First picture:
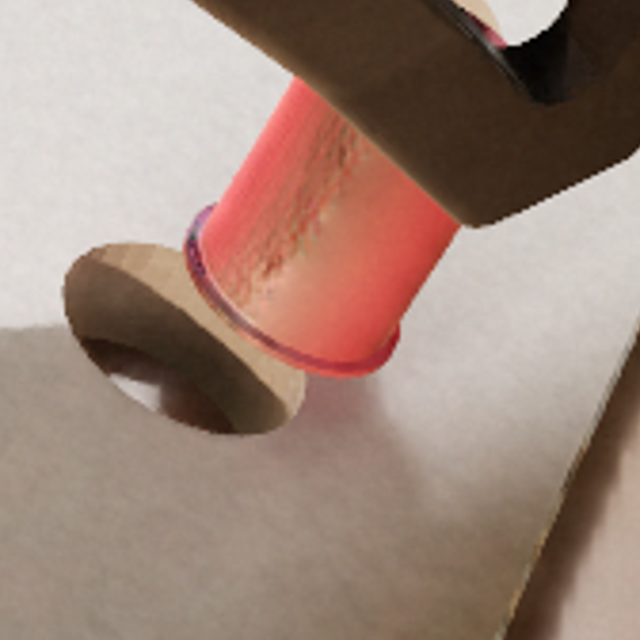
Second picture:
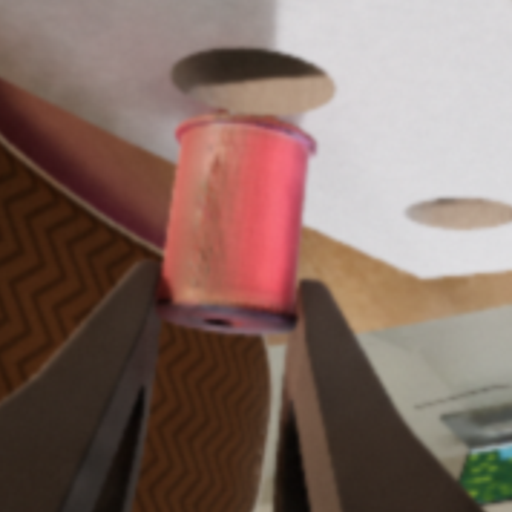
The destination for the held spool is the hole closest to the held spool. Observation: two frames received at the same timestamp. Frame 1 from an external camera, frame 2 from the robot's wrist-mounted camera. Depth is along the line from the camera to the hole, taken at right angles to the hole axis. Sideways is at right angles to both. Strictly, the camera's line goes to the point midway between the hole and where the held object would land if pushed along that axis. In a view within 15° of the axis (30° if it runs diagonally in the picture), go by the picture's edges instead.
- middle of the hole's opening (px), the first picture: [186, 336]
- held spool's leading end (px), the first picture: [288, 295]
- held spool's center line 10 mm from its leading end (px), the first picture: [348, 198]
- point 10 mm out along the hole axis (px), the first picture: [243, 238]
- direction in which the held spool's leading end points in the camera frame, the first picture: [-0.41, 0.73, 0.55]
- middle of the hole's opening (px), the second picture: [252, 84]
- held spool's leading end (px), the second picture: [246, 136]
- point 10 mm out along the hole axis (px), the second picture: [244, 162]
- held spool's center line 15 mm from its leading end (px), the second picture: [233, 251]
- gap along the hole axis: 4 mm
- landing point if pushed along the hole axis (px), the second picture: [249, 108]
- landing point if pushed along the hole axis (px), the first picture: [266, 332]
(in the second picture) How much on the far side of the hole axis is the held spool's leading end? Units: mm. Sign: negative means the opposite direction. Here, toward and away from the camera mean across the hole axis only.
8
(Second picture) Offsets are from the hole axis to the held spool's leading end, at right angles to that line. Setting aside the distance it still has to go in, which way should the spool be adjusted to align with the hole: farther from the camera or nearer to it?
Nearer
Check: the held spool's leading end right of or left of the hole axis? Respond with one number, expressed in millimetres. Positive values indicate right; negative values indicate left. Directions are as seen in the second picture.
0
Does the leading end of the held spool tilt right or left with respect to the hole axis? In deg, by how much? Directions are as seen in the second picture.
1° right
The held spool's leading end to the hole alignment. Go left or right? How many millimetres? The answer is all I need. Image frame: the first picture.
5 mm left
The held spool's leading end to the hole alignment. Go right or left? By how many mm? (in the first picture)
5 mm left
